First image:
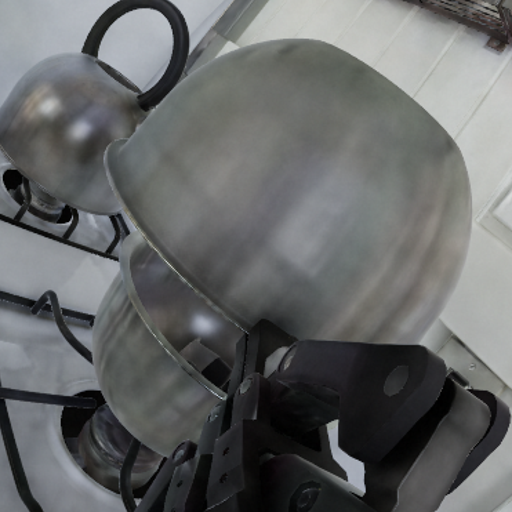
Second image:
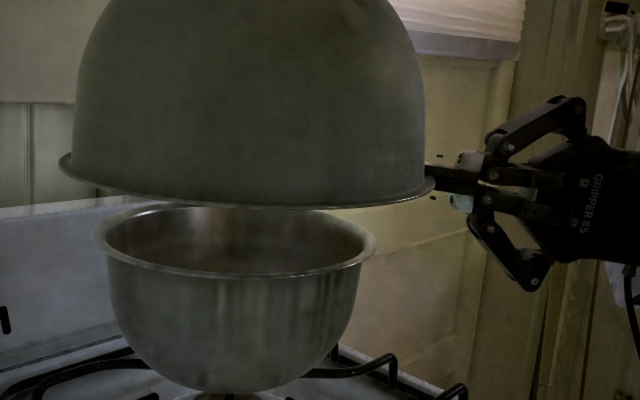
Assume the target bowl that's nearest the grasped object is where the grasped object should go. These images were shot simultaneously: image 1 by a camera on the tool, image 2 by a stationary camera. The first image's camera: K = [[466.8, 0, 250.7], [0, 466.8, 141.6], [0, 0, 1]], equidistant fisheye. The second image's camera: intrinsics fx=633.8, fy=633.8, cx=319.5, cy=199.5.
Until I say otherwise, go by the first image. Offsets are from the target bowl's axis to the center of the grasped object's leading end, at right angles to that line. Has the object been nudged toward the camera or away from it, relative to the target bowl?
Toward it

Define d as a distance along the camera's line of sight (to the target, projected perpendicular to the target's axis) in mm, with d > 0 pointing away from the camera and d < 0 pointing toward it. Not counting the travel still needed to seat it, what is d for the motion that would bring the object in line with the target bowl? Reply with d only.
11.3

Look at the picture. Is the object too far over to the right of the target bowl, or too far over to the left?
left

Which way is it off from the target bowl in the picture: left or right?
Left
